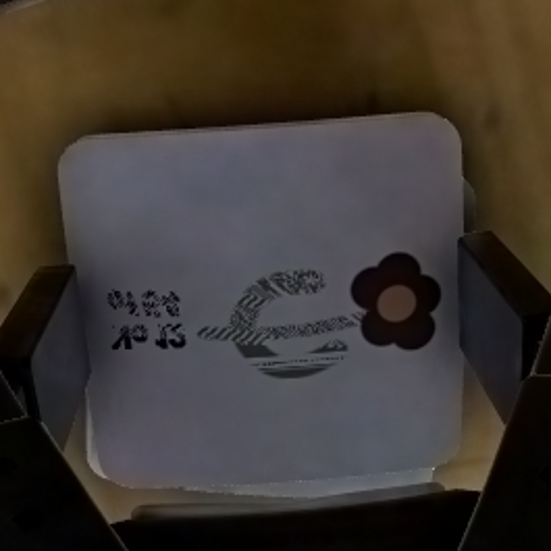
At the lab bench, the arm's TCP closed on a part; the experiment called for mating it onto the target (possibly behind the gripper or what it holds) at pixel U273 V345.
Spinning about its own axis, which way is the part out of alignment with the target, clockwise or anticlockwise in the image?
It's out anticlockwise.

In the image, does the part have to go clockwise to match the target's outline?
Yes.

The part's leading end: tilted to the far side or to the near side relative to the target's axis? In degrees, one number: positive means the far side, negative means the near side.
0

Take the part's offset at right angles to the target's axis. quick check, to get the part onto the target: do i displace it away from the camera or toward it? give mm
away from the camera, 7.6 mm

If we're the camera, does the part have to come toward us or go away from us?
away from us

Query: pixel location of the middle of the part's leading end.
(270, 314)

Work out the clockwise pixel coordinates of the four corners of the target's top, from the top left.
(93, 144), (486, 176), (427, 502), (82, 476)

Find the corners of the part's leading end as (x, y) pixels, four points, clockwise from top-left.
(59, 136), (454, 108), (455, 453), (106, 476)

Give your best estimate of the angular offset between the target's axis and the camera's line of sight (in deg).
25

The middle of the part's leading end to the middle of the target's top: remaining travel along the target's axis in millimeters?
2.4 mm

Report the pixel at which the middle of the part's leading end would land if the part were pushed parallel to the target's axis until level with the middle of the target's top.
(270, 309)

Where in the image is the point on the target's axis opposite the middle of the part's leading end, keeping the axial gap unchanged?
(273, 351)
